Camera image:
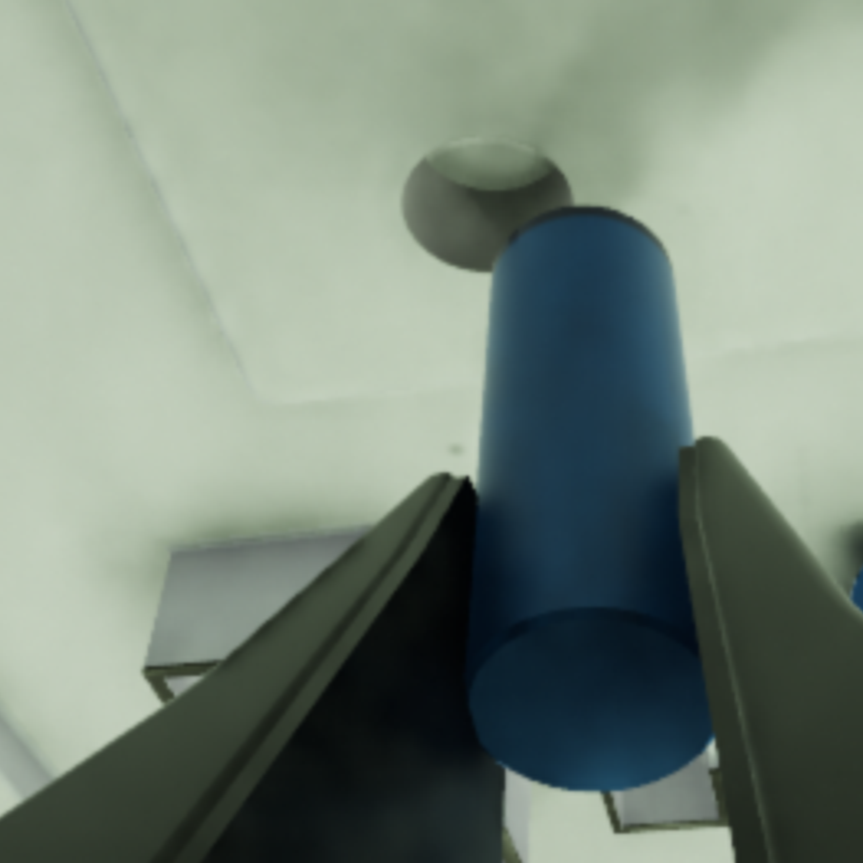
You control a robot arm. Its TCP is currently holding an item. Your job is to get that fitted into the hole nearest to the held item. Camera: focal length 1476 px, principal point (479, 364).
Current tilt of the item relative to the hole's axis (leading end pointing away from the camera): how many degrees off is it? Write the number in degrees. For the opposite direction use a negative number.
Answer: 10.5
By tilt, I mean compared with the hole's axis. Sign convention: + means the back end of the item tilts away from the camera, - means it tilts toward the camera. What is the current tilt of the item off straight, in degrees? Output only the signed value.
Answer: -10.5
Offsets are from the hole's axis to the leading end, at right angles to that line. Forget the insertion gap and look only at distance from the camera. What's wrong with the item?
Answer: Too close to the camera.
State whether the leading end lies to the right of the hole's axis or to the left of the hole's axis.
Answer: Right
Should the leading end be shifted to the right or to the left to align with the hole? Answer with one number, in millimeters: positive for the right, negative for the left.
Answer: -9
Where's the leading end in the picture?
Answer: (582, 283)
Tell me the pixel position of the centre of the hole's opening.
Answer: (487, 208)
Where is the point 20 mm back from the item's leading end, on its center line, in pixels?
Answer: (584, 417)
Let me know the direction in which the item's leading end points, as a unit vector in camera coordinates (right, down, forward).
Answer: [0.05, -0.56, 0.82]
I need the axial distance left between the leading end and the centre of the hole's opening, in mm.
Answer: 16 mm
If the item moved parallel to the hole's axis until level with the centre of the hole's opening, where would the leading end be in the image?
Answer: (581, 172)
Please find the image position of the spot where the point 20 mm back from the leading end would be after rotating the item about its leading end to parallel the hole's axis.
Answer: (583, 452)
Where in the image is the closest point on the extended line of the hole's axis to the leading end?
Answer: (479, 319)
